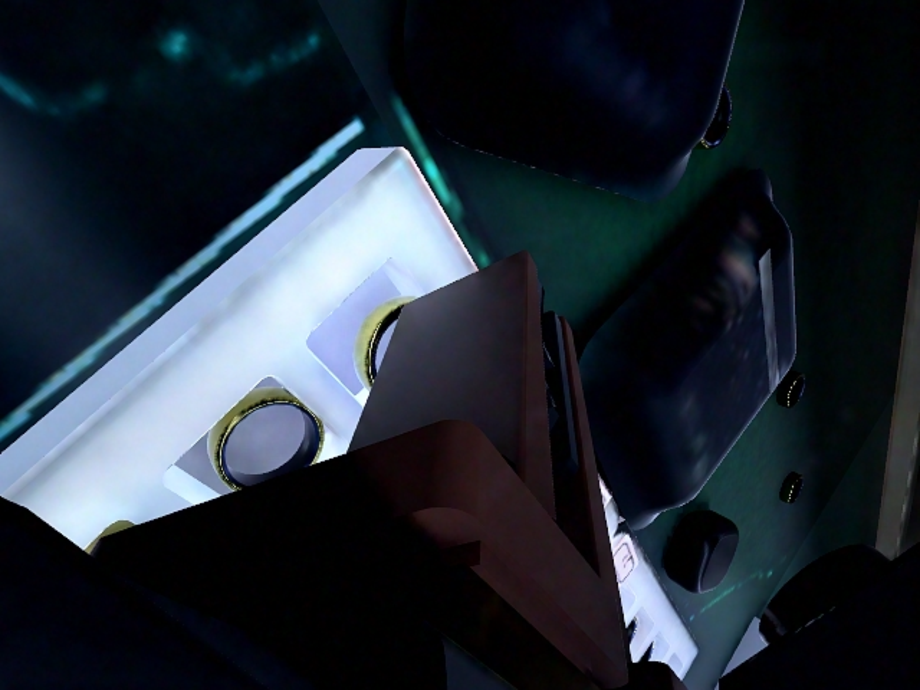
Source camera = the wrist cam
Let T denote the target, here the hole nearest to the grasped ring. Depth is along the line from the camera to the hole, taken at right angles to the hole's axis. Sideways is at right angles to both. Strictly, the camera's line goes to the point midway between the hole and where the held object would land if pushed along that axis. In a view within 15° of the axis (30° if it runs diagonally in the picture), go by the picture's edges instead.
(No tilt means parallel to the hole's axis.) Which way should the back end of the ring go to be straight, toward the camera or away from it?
Away from the camera, by 5°.
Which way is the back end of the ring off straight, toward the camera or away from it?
Toward the camera, by 5°.
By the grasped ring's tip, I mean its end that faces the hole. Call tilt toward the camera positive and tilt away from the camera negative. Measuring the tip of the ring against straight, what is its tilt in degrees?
-5°
